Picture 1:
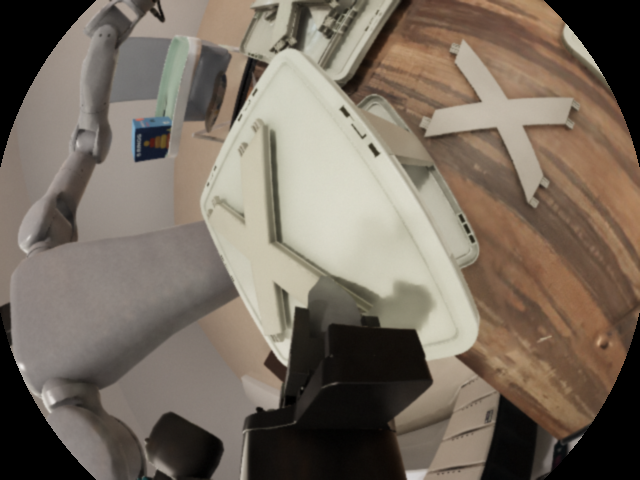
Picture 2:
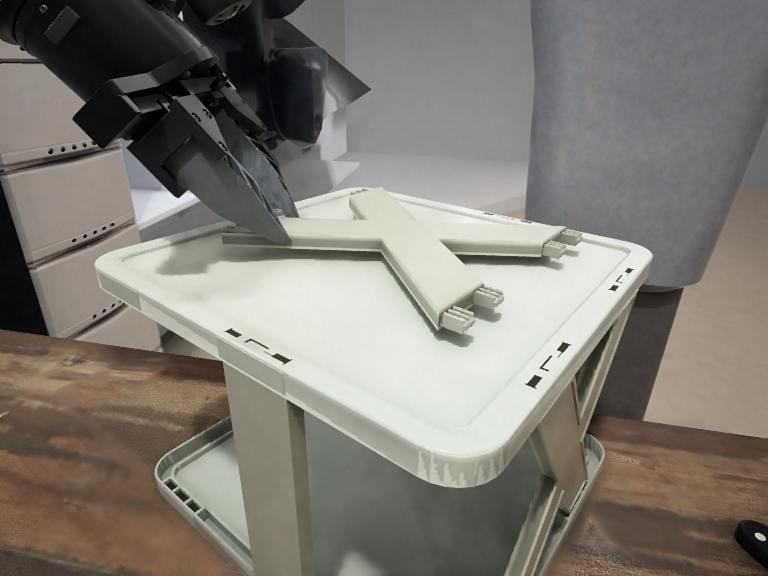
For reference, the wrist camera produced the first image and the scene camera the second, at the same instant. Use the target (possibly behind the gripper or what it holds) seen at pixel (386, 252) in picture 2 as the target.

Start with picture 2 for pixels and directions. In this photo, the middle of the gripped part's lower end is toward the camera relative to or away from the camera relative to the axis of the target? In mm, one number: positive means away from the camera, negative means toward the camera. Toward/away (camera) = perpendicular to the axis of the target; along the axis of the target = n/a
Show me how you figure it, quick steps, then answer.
Picture 2: leading end at (400, 242), target at (386, 252)
Picture 1: leading end at (266, 250), target at (277, 248)
Let g be the gap along the axis, d the offset away from picture 2's camera, and s the offset to the right in picture 2
s ≈ 8.5 mm
In picture 2 it looks 6.3 mm out along the axis: 0.93 g + 0.36 d - 0.01 s = 6.3
In picture 1 it looks -1.9 mm across the axis (down is positive): 0.74 d - 0.67 s = -1.9
Solving: g = 4.9 mm, d = 5.1 mm
So: 5.1
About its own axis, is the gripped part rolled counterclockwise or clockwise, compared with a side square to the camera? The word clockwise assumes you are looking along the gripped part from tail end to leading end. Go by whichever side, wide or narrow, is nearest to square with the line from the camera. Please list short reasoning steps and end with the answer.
Across its leading end, its midline runs from (304, 214) to (533, 281)
Square to the camera, that would run from (262, 237) to (540, 248)
So it's rolled about 36° clockwise
So: clockwise
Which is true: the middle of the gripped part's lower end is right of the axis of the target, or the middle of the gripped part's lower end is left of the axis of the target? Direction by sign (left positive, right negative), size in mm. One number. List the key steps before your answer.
Leading end at (400, 242), target at (386, 252)
Gap along the axis ≈ 4.8 mm
Pushed straight on, it lands at (400, 250)
Its miss has a component of 13.9 px right
Scale that way ≈ 1.64 px/mm
Offset = 13.9 / 1.64 = 8.5 mm
So: -8.5
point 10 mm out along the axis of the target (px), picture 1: (268, 251)
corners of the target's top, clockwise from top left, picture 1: (285, 39), (486, 348), (283, 368), (197, 204)
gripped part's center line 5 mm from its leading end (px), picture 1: (262, 252)
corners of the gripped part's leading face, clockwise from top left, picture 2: (212, 241), (371, 194), (581, 243), (459, 339)
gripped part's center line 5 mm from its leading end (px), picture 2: (400, 235)
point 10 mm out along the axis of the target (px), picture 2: (386, 237)
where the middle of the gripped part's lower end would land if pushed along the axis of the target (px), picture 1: (270, 248)
